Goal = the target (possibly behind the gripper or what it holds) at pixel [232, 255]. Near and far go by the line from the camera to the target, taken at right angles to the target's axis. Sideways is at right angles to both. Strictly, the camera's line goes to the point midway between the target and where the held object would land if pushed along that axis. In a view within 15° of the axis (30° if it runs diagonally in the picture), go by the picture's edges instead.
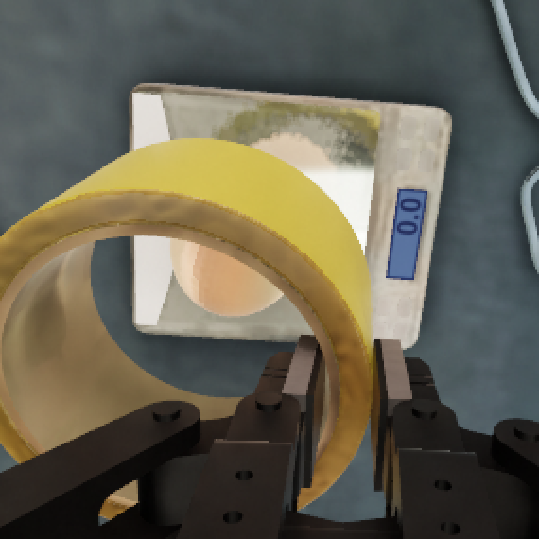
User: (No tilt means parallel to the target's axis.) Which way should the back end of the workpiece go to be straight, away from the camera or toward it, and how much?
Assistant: Toward the camera, 7 degrees.
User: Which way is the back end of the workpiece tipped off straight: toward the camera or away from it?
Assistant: The back end is tipped away from the camera.
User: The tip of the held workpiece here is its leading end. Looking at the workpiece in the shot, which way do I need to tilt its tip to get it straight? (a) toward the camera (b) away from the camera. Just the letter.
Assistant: b
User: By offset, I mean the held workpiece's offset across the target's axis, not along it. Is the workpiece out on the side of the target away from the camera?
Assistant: Yes
